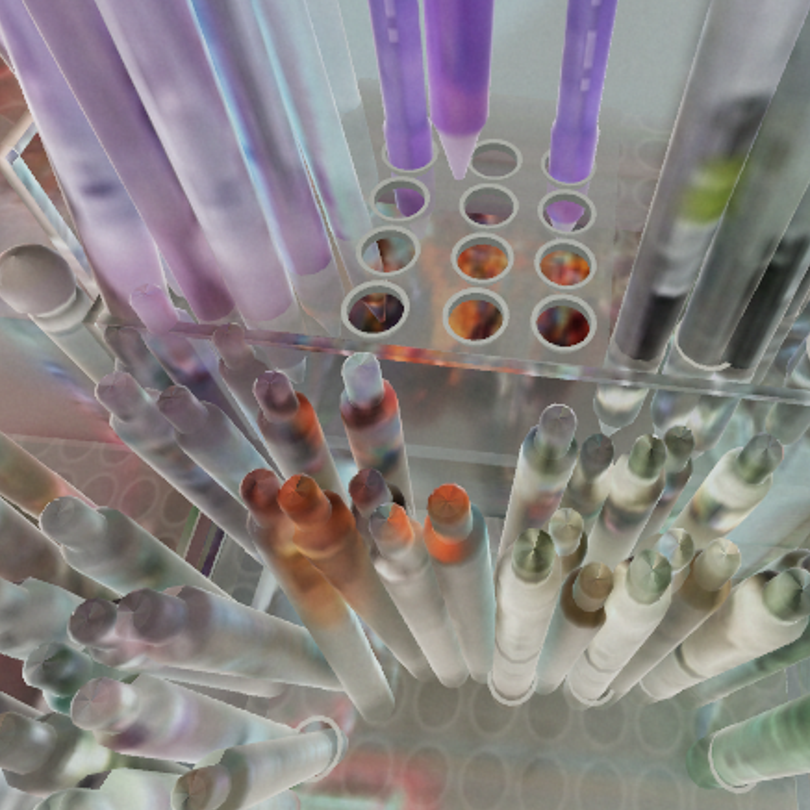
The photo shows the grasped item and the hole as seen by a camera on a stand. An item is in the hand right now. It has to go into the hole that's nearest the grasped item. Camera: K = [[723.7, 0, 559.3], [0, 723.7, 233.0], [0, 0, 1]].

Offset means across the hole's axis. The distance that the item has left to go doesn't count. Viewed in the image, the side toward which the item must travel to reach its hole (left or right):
Right
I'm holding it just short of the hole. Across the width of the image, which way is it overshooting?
To the left.
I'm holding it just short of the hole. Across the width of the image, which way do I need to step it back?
To the right.
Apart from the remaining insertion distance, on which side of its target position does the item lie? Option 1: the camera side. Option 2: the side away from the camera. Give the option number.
2
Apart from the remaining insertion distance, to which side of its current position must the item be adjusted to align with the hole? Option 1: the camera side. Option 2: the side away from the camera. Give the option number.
1
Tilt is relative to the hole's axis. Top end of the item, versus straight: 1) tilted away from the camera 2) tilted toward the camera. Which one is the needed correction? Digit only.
2
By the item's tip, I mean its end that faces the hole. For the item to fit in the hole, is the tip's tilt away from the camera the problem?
No
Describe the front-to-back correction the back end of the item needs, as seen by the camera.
Leaning toward the camera
